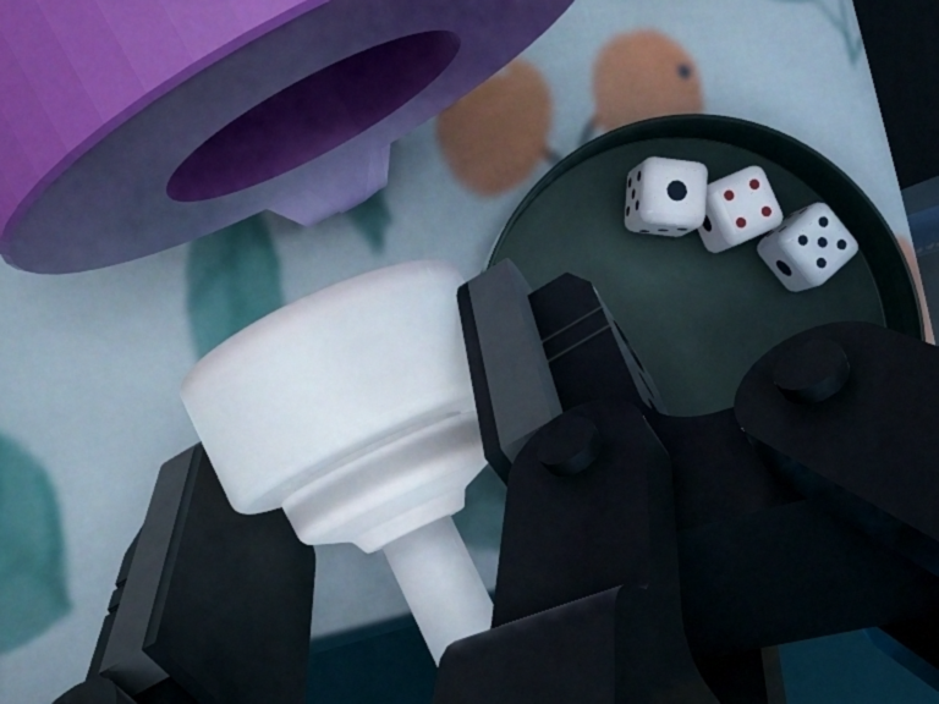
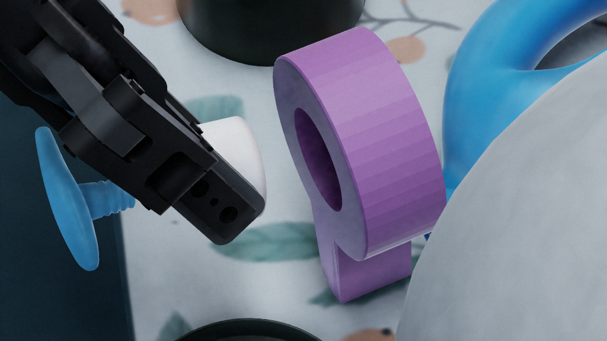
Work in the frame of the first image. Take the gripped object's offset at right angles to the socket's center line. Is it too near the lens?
No
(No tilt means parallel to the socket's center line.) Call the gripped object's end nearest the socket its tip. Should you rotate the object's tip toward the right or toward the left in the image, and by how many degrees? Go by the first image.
Toward the left, 3°
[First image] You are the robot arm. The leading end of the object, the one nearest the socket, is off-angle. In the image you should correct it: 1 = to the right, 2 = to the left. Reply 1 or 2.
2
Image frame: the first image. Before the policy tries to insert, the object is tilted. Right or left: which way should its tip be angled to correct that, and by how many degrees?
Left, 3 degrees
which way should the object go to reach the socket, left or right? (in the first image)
right
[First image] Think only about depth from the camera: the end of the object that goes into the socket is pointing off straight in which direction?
Away from the camera
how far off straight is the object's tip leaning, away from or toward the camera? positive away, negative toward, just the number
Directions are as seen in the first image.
+11°
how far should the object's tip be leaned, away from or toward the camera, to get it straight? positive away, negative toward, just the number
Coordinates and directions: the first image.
-11°
